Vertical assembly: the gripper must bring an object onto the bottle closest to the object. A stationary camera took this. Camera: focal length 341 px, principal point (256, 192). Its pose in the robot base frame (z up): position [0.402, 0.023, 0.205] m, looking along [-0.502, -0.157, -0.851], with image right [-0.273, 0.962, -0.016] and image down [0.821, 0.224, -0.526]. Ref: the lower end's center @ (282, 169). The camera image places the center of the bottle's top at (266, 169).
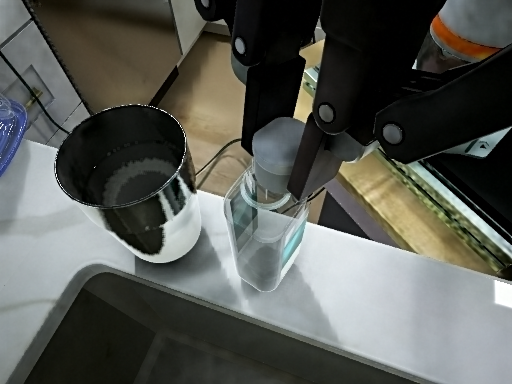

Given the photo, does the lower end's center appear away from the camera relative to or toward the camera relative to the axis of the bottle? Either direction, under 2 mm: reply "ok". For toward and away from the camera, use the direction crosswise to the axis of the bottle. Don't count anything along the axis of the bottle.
Toward

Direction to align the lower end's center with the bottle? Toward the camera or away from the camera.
Away

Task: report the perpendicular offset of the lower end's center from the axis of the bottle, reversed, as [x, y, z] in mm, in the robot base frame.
[-2.8, -7.3, 0.0]

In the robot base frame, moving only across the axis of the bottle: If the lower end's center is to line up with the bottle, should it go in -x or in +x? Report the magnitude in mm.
-x, 2.8 mm

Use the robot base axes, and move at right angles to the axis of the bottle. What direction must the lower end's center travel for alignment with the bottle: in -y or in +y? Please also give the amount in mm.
-y, 7.3 mm

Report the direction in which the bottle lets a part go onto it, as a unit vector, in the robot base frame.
[0.00, 0.00, -1.00]

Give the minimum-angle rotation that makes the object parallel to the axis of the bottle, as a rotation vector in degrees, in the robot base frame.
[0, -1, 0]

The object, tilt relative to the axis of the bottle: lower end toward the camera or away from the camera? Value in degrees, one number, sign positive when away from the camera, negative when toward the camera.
1
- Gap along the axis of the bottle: 6.2 mm
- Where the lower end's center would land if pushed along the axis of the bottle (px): (281, 178)
